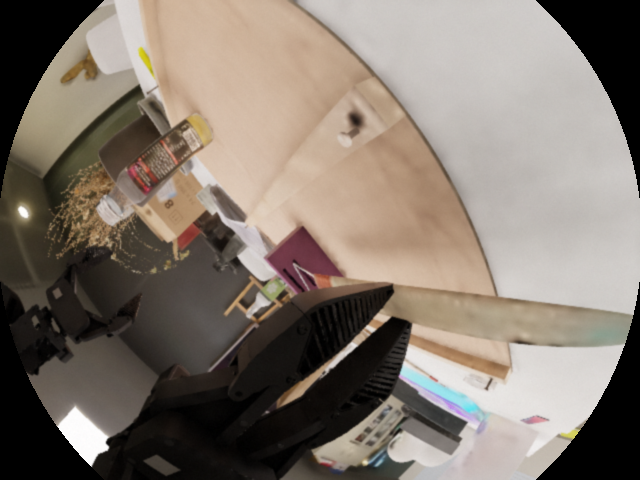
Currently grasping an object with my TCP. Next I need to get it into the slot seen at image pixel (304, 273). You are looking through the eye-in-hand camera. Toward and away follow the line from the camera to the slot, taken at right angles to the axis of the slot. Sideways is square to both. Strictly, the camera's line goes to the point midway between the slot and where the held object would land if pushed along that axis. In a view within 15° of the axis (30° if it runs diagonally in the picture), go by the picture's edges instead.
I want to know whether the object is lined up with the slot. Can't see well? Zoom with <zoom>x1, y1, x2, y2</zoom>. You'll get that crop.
<zoom>260, 230, 360, 330</zoom>
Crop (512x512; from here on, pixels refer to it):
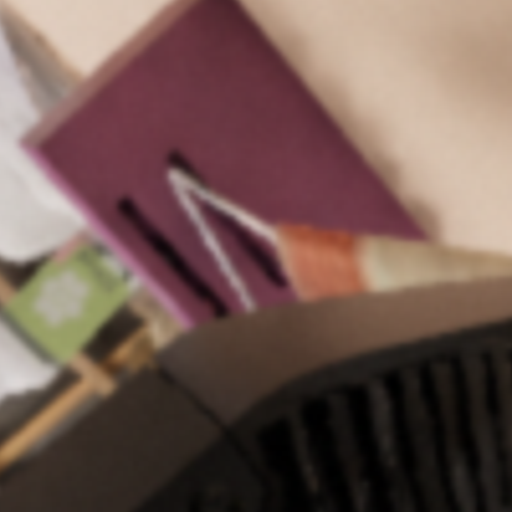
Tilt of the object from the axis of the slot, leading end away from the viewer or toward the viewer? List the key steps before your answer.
Leading end at [213, 246]
50 mm back along its center line: [299, 267]
If it were straight, that would be at [303, 282]
The difference has a component of 8.6 px toward the viewer
At about 4.58 px/mm, that's 8.6 / 4.58 = 1.9 mm
Its rear end leans asin(1.9 / 50) = 2° that way, so its leading end points away from the viewer
Answer: Away
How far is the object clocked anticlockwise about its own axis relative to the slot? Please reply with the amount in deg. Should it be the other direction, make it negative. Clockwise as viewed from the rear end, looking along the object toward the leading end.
-11
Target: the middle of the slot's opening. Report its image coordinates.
[228, 221]
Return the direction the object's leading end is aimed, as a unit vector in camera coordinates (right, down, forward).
[-0.41, 0.07, 0.91]
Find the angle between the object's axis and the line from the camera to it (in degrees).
20
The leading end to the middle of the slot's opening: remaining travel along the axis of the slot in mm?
Unclear from this far: about 0 to 12 mm. A closer look would settle it.
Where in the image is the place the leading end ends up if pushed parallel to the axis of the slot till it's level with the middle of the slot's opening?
[207, 243]
